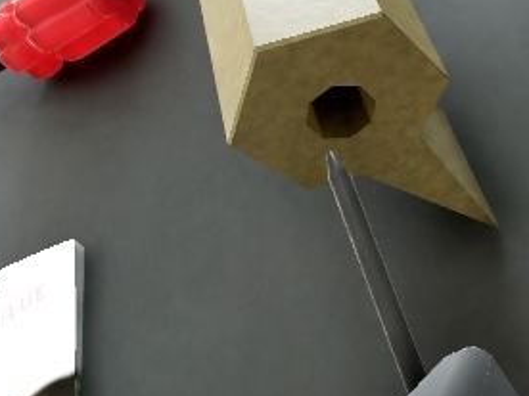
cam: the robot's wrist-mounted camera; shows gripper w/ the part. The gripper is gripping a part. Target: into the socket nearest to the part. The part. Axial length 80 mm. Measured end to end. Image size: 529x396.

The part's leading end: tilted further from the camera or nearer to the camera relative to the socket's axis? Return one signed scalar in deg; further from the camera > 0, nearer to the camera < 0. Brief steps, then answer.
If it were straight, the part would be seen about 47° from end-on
It's seen about 61° from end-on
Its rear end leans 61 - 47 = 14° further from the camera, so its leading end points nearer to the camera
=> -14
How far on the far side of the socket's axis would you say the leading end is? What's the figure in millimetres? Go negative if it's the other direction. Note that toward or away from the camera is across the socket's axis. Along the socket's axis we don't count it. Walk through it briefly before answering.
Leading end at (330, 152), socket at (341, 113)
Gap along the axis ≈ 9.6 mm
Pushed straight in, it lands at (310, 90)
Its miss has a component of 31.0 px nearer to the camera
Scale that way ≈ 6.72 px/mm
Offset = 31.0 / 6.72 = 4.6 mm
=> -4.6
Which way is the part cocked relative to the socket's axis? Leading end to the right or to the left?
Left
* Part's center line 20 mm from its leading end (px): (399, 337)
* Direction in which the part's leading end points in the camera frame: [-0.35, -0.86, 0.36]
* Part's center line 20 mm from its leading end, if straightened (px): (383, 321)
